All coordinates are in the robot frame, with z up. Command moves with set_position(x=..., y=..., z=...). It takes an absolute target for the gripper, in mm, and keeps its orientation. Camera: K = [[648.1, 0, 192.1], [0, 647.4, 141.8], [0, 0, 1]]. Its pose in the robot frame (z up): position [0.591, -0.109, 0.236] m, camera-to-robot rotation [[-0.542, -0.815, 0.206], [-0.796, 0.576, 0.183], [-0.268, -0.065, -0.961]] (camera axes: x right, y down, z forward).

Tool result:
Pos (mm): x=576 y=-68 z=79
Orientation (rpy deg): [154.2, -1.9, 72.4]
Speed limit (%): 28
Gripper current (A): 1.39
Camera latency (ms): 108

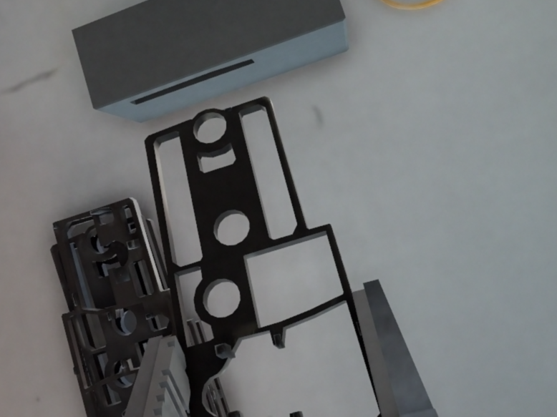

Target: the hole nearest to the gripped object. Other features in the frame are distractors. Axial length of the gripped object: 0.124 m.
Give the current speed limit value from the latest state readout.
28%
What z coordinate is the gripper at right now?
79
